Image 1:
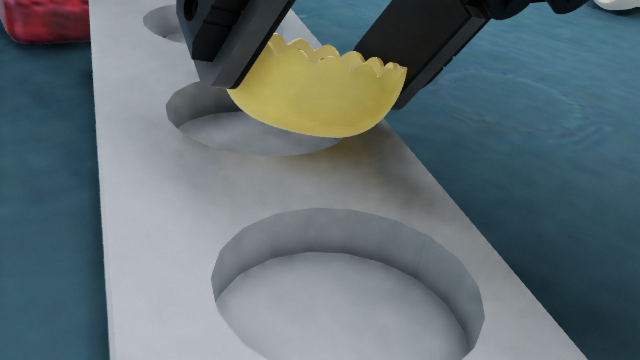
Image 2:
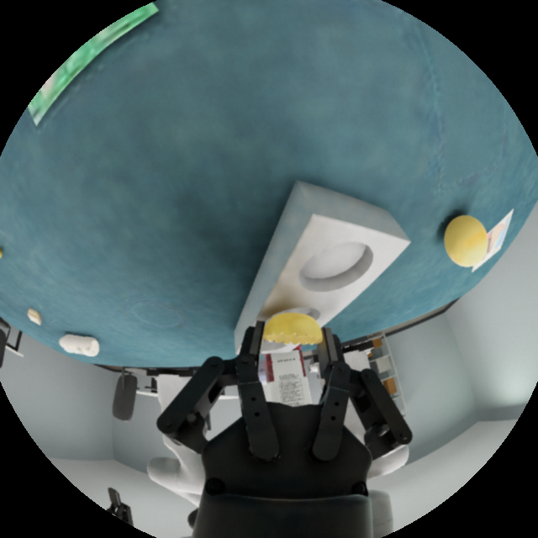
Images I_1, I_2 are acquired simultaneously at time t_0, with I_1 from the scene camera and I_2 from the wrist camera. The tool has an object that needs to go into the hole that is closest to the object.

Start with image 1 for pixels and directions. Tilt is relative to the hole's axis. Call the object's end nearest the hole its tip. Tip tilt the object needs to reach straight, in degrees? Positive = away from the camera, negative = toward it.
+15°

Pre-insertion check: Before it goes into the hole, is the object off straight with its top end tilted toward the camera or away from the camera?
Its top end is tilted 15° away from the camera.

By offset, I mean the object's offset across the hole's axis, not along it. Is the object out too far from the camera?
No

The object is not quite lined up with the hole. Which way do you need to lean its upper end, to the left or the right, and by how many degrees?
To the left, 6°

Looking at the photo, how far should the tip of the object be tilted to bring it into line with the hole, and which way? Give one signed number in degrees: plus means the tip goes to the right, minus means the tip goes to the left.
6°

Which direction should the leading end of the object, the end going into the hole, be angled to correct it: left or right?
right

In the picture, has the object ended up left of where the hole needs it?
No
